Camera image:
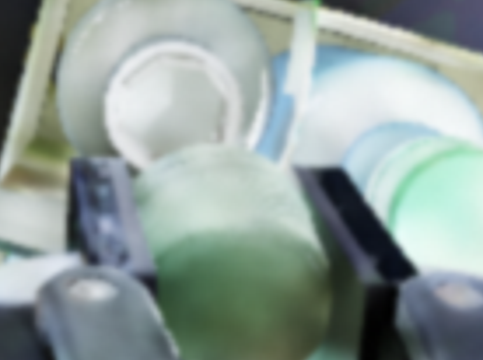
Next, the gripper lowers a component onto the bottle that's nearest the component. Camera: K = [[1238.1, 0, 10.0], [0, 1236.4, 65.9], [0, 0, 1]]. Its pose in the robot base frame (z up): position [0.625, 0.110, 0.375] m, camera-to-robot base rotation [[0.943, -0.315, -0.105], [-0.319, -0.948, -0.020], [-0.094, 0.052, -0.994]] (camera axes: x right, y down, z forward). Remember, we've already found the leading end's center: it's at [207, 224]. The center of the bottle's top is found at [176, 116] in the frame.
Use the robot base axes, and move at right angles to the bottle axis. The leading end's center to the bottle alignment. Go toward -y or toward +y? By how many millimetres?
+y, 11 mm
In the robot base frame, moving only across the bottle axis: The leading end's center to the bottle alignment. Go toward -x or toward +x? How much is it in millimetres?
+x, 1 mm
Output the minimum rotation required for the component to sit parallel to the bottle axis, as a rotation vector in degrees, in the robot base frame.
[-23, 1, 0]
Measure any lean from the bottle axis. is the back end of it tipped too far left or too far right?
right
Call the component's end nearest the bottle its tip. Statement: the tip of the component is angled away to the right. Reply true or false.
false
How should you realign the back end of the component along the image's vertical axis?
Tilt it up
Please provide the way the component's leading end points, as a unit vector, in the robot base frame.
[0.02, 0.38, -0.92]
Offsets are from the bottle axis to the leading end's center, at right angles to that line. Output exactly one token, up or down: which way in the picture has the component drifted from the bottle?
down
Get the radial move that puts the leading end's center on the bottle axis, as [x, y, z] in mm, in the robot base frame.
[0.9, 11.1, 0.0]
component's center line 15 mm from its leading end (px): [227, 289]
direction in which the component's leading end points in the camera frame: [-0.01, -0.42, 0.91]
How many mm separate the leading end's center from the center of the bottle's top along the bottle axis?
Can't tell exactly when looking along the axis: about 26 to 48 mm. A look from the side would help.
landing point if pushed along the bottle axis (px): [192, 181]
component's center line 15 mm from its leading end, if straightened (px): [215, 246]
